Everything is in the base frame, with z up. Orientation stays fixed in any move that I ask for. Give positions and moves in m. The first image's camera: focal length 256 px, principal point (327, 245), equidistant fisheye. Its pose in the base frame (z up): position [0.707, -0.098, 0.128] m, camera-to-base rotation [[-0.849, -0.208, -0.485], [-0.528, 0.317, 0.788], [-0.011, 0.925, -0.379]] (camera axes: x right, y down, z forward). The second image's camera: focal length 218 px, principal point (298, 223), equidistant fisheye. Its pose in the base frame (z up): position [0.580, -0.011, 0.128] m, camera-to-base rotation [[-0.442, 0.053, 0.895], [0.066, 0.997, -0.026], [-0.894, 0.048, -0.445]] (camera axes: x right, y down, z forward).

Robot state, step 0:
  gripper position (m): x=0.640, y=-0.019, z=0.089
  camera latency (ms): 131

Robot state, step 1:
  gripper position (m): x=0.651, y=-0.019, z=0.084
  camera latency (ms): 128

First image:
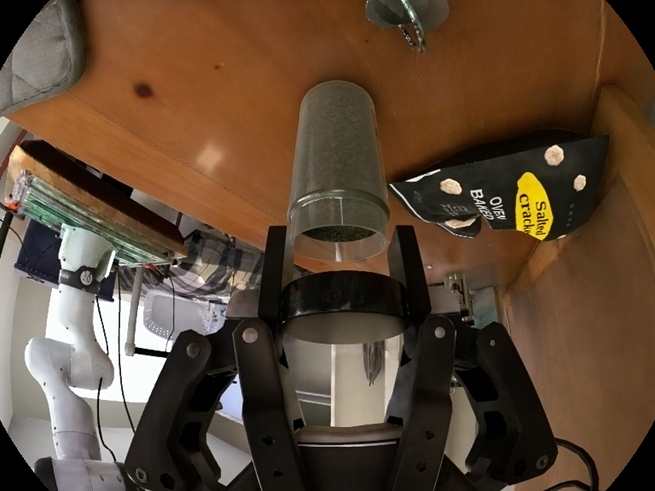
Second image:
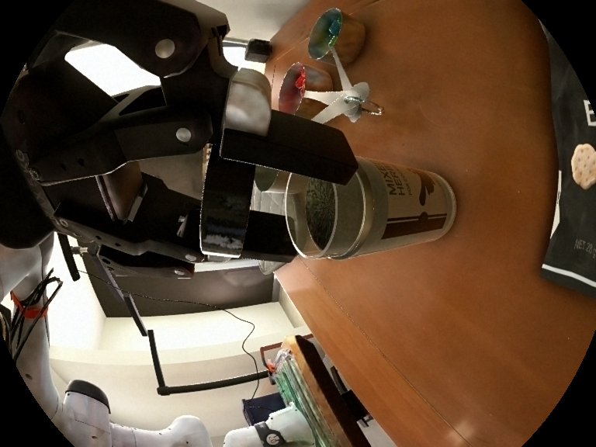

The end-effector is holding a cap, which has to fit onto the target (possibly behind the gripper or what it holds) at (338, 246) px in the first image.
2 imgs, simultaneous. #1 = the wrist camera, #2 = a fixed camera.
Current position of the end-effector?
x=0.651, y=-0.019, z=0.084

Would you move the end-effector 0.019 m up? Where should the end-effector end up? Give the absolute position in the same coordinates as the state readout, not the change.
x=0.651, y=-0.019, z=0.103

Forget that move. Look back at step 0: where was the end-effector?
x=0.640, y=-0.019, z=0.089
